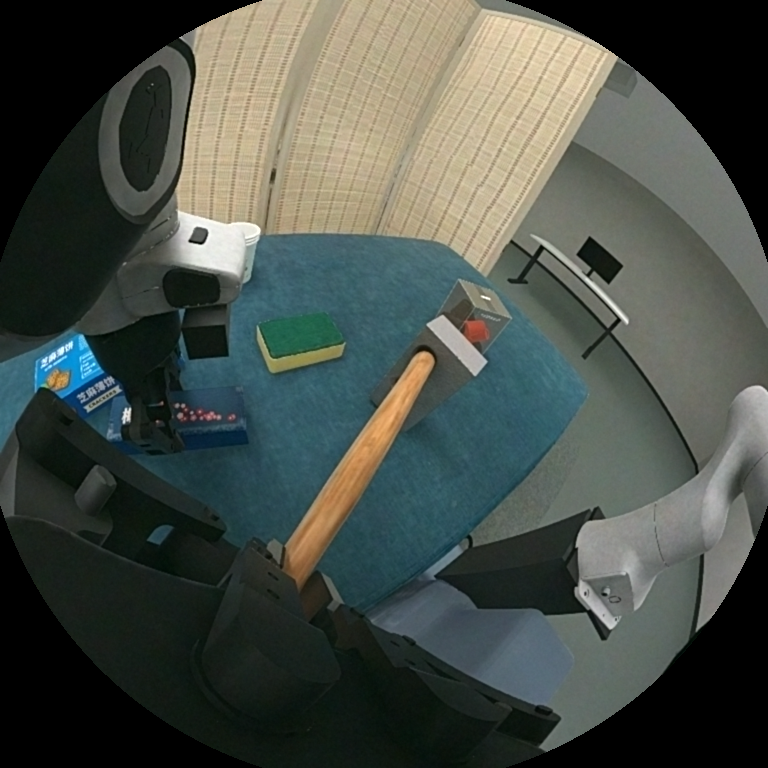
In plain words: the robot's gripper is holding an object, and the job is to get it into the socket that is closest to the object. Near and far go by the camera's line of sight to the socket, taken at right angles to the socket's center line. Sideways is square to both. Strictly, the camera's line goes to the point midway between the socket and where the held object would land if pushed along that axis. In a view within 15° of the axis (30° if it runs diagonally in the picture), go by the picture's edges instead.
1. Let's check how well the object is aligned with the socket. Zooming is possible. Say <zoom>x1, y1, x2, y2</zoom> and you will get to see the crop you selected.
<zoom>340, 300, 480, 440</zoom>
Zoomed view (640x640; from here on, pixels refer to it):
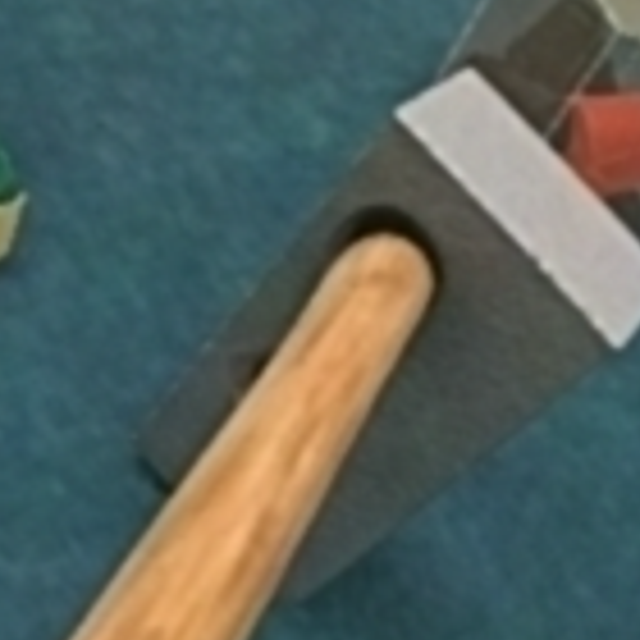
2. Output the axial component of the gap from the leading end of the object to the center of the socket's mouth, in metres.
0.004 m
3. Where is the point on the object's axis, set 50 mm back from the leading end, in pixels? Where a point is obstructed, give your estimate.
[311, 397]
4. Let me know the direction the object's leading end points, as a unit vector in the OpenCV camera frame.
[0.37, -0.48, 0.80]
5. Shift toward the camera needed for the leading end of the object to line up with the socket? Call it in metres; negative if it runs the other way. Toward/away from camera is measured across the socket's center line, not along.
-0.001
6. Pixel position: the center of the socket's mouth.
[380, 269]
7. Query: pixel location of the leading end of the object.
[379, 284]
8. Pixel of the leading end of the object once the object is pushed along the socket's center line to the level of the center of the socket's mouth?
[389, 277]
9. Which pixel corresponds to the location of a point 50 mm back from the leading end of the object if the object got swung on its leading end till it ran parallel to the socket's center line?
[242, 391]
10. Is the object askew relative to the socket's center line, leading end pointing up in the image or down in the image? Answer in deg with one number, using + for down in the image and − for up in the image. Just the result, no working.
-10
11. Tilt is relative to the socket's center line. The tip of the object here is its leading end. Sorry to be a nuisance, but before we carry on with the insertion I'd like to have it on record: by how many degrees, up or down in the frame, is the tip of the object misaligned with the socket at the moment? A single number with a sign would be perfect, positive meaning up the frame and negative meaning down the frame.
+10°
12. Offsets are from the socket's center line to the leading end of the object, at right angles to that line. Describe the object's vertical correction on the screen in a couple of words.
Move it up
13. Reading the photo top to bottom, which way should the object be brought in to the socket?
Toward the top
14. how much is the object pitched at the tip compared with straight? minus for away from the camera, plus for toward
-14°
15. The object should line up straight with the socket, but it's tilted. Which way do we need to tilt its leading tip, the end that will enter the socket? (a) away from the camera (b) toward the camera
b
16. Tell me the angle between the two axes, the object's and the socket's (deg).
17°
